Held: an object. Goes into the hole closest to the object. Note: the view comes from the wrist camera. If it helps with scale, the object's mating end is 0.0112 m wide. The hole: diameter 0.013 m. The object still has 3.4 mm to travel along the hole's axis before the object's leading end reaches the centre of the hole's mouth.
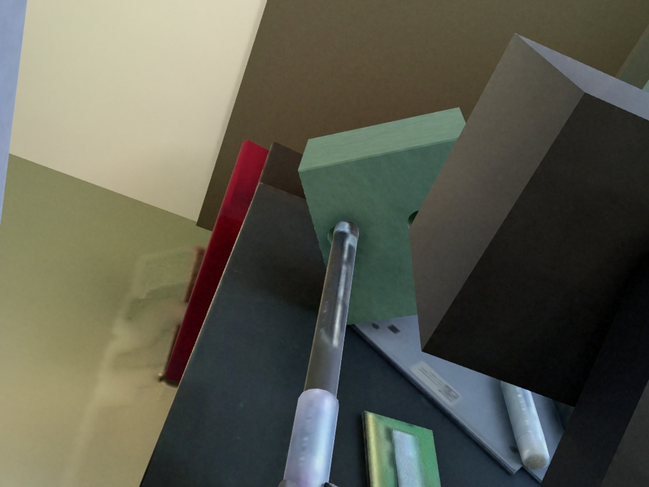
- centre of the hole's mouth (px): (341, 237)
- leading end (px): (346, 229)
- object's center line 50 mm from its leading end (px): (334, 305)
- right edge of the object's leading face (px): (359, 231)
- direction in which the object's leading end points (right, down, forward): [0.12, -0.60, 0.79]
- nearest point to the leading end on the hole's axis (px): (341, 240)
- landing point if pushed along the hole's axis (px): (347, 226)

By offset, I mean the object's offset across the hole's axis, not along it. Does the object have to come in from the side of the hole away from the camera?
No

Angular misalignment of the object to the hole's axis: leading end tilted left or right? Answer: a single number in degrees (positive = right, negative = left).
1.5

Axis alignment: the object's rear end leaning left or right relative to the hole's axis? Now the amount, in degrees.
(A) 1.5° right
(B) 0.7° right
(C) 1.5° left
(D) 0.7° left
C

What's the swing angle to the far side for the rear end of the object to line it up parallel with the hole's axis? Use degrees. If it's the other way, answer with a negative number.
-8.2

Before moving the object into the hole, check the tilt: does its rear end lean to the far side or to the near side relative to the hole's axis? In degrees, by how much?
far side, 8.2°

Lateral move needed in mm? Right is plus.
-1.9 mm

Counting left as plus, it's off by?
-1.9 mm
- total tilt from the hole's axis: 8.3°
